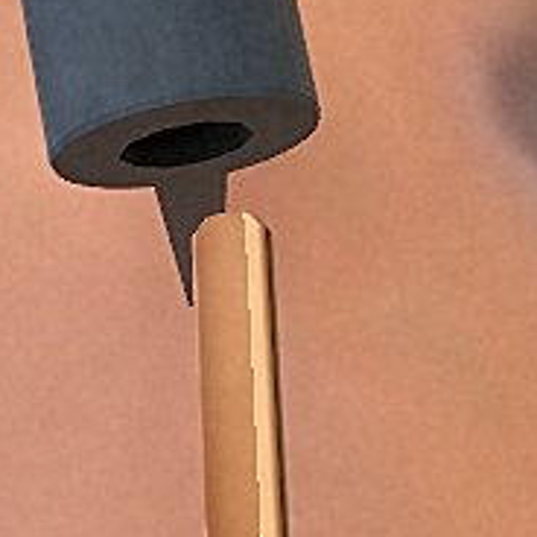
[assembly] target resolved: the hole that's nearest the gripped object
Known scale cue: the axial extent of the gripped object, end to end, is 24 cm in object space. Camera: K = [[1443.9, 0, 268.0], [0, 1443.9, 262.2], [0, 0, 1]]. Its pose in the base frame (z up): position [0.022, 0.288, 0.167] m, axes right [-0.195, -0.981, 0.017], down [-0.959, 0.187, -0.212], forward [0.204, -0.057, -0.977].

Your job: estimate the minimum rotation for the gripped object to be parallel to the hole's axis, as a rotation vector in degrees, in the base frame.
[0, -6, 8]
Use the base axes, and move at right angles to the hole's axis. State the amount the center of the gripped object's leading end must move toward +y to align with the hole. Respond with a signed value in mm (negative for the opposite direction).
1.9
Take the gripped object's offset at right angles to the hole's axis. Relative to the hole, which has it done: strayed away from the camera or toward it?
toward
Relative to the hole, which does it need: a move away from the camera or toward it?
away
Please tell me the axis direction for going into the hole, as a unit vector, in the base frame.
[1.00, 0.00, 0.00]
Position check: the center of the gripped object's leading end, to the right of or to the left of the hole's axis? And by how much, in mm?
2.1 mm right
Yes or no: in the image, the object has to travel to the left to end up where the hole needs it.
Yes
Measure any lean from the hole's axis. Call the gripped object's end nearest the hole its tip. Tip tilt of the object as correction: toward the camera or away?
As correction, the tip should be tilted 7° toward the camera.
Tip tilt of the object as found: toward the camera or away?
As found, the tip is tilted 7° away from the camera.
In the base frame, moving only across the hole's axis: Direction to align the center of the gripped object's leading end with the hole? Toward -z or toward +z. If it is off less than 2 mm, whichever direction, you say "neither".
-z
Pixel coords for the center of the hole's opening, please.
[187, 145]
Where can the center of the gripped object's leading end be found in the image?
[231, 222]
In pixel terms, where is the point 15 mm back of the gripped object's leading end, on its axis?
[241, 429]
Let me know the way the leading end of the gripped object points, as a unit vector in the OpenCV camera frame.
[-0.05, -0.95, 0.32]
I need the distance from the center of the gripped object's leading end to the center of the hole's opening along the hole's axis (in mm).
8.3
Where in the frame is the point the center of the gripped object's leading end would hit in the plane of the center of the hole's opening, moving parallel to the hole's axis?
[209, 113]
